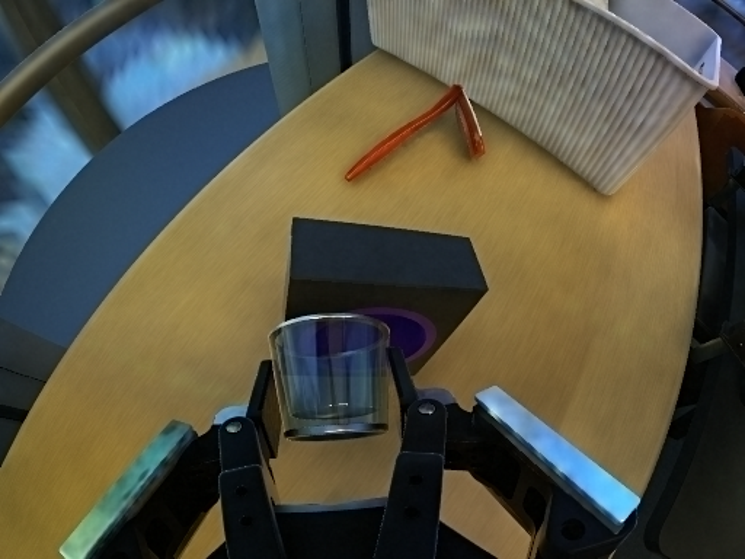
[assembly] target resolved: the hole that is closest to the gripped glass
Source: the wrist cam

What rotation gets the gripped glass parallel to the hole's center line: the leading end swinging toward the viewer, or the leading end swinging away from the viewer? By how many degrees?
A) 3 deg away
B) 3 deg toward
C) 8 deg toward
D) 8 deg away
D
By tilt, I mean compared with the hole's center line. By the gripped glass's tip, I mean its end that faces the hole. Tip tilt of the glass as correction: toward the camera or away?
As correction, the tip should be tilted 8° away from the camera.
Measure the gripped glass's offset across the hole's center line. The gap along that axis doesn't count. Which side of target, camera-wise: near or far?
Near.
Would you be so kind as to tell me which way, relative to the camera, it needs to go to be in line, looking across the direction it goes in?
Away from the camera
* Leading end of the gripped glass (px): (329, 337)
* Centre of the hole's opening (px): (367, 345)
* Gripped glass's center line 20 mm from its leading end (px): (332, 385)
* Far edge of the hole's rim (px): (367, 368)
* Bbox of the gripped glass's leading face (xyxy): [267, 312, 389, 355]
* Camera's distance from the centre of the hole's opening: 16.6 cm
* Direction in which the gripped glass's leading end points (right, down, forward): [-0.11, -0.87, 0.48]
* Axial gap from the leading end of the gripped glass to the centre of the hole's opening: 5 mm
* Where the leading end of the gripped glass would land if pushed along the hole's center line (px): (328, 326)
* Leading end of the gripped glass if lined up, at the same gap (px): (368, 355)
